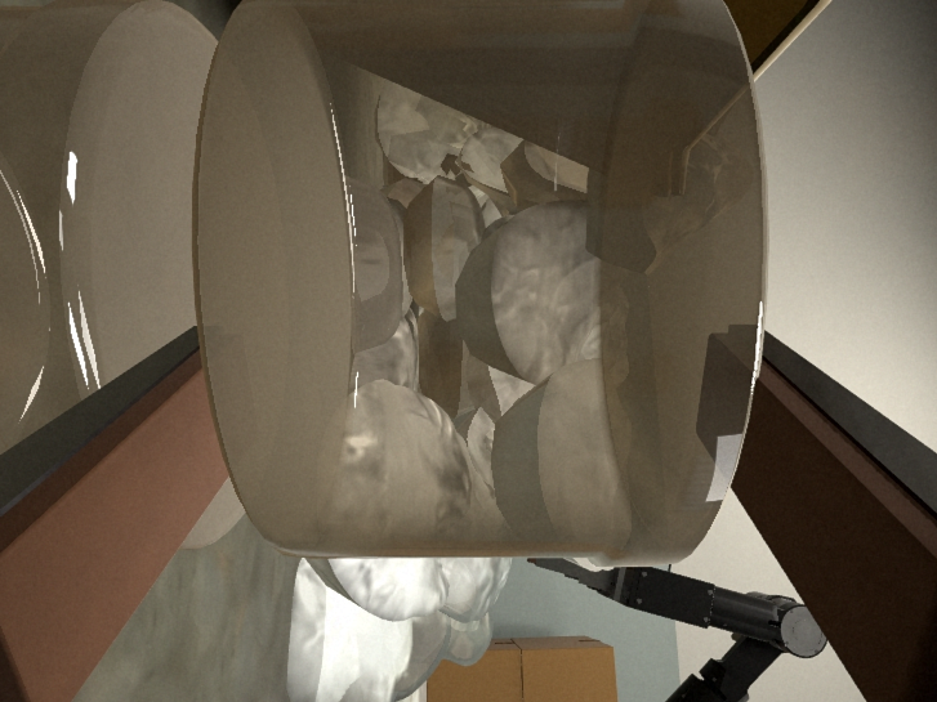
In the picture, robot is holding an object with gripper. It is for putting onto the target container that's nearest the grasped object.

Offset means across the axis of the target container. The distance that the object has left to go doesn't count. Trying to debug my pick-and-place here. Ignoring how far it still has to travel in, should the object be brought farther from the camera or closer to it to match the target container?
Farther
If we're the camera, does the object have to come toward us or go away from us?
away from us
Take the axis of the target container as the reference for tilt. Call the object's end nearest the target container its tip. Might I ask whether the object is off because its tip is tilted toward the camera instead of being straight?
No
